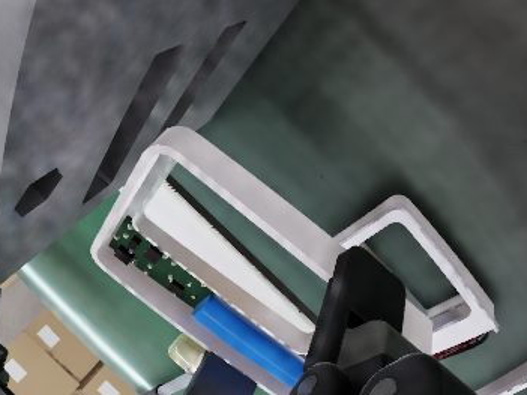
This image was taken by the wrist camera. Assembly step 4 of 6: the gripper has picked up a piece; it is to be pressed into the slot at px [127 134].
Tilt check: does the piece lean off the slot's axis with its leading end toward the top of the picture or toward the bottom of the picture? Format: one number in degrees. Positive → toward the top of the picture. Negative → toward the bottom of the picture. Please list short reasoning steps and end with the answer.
Leading end at [122, 196]
50 mm back along its center line: [256, 295]
If it were straight, that would be at [246, 312]
The difference has a component of 18.8 px toward the top of the picture
At about 3.35 px/mm, that's 18.8 / 3.35 = 5.6 mm
Its tail end leans asin(5.6 / 50) = 6° that way, so its leading end points toward the bottom of the picture
So: -6

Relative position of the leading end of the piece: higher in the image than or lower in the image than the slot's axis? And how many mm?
Lower, 14.4 mm

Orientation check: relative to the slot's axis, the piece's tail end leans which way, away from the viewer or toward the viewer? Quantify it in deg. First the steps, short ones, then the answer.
If it were straight, the piece would be seen about 80° from end-on
It's seen about 84° from end-on
Its tail end leans 84 - 80 = 4° away from the viewer, so its leading end points toward the viewer
So: Away, 4 deg
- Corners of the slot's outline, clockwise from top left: [156, 54], [194, 39], [111, 183], [80, 207]
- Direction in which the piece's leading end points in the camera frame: [-0.80, -0.60, 0.00]

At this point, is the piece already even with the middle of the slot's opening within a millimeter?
No
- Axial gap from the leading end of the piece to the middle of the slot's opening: 11.9 mm
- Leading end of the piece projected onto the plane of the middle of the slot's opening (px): [94, 169]
